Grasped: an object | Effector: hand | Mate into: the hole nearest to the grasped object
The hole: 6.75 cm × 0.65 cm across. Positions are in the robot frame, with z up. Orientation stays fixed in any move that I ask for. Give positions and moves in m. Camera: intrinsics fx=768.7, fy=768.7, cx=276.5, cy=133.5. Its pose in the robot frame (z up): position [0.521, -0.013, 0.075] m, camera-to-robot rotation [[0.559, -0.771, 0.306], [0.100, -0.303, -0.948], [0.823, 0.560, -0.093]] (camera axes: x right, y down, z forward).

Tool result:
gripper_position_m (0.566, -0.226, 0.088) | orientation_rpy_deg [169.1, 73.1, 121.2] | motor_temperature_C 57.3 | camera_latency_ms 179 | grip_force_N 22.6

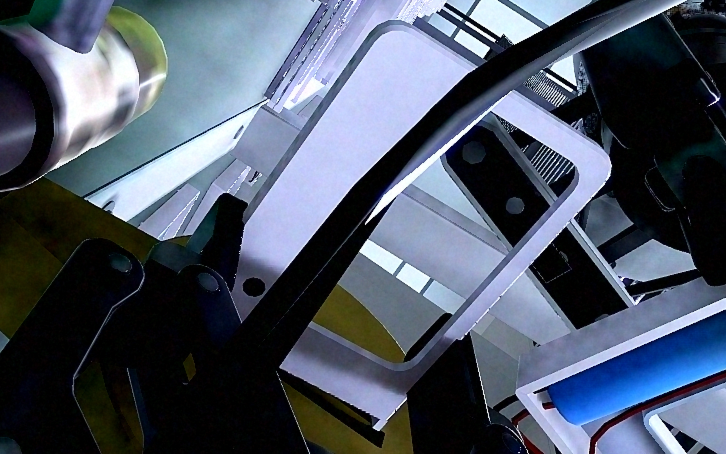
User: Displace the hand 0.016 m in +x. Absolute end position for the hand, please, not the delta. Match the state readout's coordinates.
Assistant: (0.582, -0.226, 0.088)

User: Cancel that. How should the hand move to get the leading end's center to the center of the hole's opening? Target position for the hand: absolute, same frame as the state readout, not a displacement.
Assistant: (0.568, -0.231, 0.089)
